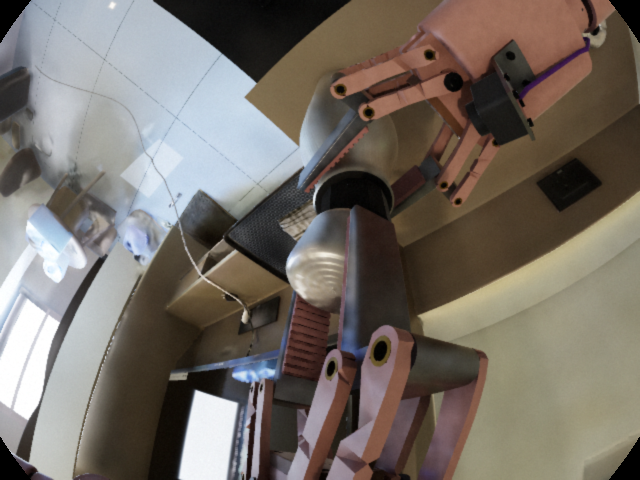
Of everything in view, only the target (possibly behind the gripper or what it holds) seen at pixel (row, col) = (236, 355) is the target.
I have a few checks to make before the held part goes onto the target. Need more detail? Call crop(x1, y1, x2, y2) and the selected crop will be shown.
crop(290, 160, 440, 310)
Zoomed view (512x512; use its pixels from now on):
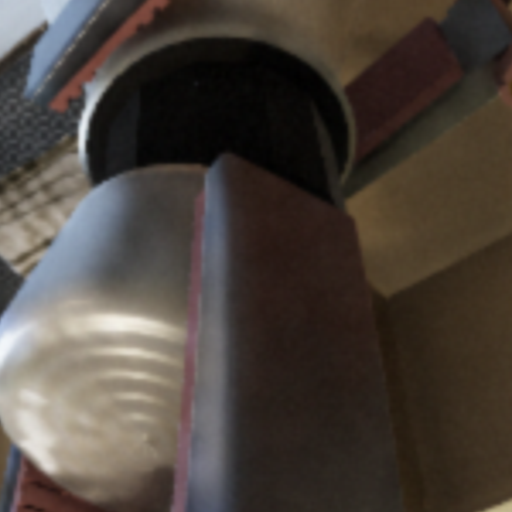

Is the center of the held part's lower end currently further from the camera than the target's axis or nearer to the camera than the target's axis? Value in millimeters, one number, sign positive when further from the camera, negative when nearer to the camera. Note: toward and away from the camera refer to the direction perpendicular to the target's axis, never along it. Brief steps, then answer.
Leading end at (201, 286), target at (225, 260)
Gap along the axis ≈ 6.0 mm
Pushed straight on, it lands at (200, 259)
Its miss has a component of 2.2 px nearer to the camera
Scale that way ≈ 4.61 px/mm
Offset = 2.2 / 4.61 = 0.5 mm
Answer: -0.5

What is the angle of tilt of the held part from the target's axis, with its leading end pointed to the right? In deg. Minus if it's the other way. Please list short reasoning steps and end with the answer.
Leading end at (201, 286)
30 mm back along its center line: (146, 439)
If it were straight, that would be at (206, 455)
The difference has a component of 58.5 px to the left
At about 7.81 px/mm, that's 58.5 / 7.81 = 7.5 mm
Its rear end leans asin(7.5 / 30) = 14° that way, so its leading end points to the right
Answer: +14

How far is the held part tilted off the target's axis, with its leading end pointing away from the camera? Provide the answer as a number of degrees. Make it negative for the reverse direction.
+5

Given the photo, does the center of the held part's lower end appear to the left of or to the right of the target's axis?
left

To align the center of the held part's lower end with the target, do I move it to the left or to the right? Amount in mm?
3.7 mm right

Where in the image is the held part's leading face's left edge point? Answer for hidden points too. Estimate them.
(63, 269)

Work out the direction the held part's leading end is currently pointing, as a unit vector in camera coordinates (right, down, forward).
[0.31, -0.64, 0.70]
